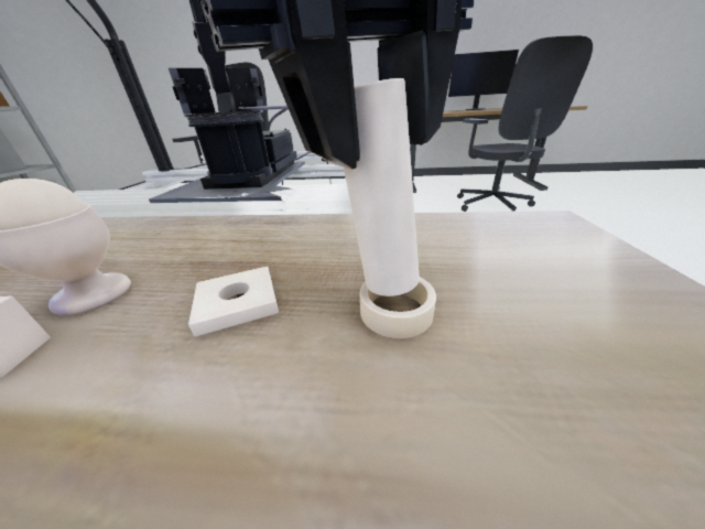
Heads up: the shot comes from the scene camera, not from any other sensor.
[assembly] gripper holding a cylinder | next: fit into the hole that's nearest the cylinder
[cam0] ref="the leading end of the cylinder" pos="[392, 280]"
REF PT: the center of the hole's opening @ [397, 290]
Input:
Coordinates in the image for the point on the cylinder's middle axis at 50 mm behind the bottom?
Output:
[379, 190]
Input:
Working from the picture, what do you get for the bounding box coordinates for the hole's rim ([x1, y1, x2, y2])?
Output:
[367, 274, 428, 311]
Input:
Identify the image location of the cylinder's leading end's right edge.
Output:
[419, 278]
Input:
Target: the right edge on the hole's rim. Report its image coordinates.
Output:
[428, 292]
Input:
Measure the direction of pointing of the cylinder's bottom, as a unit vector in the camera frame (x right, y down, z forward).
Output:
[0.19, 0.86, 0.48]
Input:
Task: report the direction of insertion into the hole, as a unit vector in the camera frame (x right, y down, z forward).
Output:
[0.05, 0.85, 0.52]
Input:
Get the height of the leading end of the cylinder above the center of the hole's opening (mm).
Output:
4 mm
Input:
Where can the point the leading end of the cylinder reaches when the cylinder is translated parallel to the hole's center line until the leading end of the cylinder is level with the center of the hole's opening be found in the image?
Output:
[391, 286]
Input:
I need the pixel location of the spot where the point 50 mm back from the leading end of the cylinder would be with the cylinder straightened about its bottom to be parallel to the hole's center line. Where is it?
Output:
[395, 189]
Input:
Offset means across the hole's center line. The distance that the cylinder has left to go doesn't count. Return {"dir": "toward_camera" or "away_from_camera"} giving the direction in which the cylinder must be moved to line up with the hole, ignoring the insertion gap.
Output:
{"dir": "toward_camera"}
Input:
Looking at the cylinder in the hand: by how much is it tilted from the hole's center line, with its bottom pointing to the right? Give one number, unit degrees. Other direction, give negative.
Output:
8
